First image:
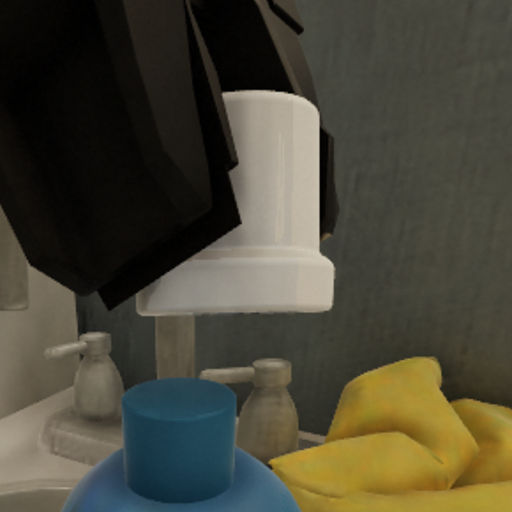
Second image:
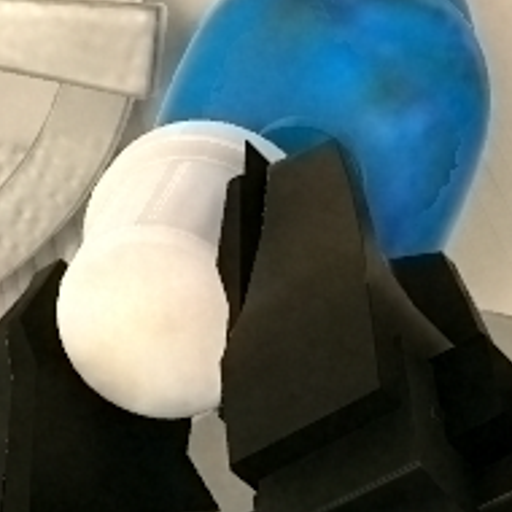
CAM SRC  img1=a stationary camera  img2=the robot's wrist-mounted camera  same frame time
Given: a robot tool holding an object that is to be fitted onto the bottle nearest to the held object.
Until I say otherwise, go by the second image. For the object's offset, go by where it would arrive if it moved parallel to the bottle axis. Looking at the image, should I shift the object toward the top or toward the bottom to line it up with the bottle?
Shift it toward the top of the image.
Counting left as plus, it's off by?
8.9 mm
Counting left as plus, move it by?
-8.9 mm
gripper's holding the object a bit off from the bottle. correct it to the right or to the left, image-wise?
to the right
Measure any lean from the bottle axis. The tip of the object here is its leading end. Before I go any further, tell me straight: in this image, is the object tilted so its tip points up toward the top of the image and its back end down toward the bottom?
Yes
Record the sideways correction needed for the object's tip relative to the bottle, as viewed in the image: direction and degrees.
Left, 6°
